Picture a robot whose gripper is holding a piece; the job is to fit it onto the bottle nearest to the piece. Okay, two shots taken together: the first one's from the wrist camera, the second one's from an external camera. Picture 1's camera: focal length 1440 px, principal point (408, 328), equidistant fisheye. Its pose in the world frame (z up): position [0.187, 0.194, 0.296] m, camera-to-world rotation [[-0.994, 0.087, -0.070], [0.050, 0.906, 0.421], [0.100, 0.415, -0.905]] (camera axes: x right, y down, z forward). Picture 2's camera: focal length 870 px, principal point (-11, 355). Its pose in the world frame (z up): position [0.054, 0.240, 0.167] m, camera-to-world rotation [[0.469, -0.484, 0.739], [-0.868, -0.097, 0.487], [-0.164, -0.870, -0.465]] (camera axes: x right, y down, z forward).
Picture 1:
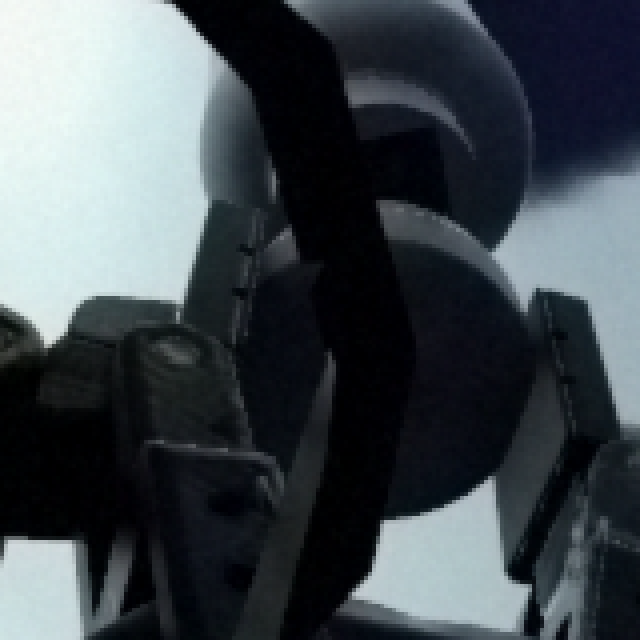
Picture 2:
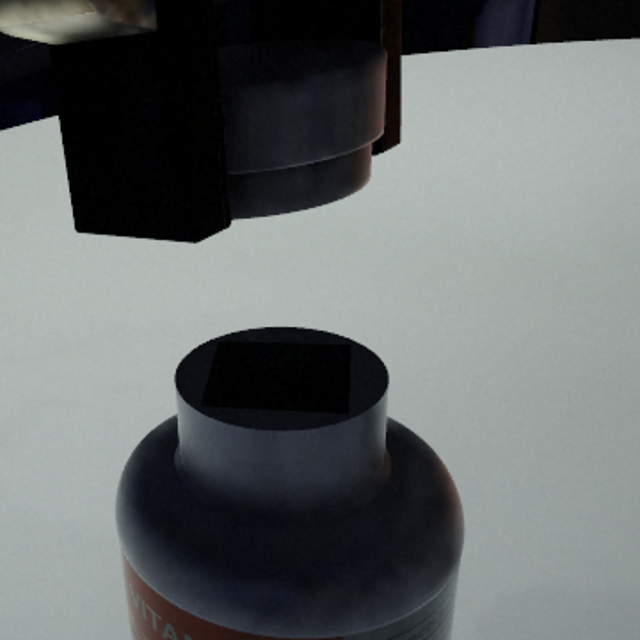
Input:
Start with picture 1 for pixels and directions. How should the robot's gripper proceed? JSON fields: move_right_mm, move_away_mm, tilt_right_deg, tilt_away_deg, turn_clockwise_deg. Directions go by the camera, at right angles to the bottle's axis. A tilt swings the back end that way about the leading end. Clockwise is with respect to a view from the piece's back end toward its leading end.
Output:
{"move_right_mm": 4.4, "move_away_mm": -5.8, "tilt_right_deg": 3, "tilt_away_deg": 0, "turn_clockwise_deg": 0}
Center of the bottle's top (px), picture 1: (379, 204)
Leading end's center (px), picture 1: (374, 328)
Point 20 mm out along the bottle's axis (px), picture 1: (391, 253)
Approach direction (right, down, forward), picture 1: [-0.10, -0.41, 0.90]
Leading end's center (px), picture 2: (237, 182)
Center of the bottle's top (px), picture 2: (277, 373)
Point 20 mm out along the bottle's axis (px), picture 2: (276, 256)
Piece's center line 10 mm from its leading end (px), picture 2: (235, 113)
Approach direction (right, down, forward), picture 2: [0.16, 0.87, 0.47]
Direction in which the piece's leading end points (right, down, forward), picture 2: [0.15, 0.90, 0.41]
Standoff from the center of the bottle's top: 30.1 mm
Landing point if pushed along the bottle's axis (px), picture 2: (242, 358)
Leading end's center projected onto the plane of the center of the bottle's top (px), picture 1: (358, 246)
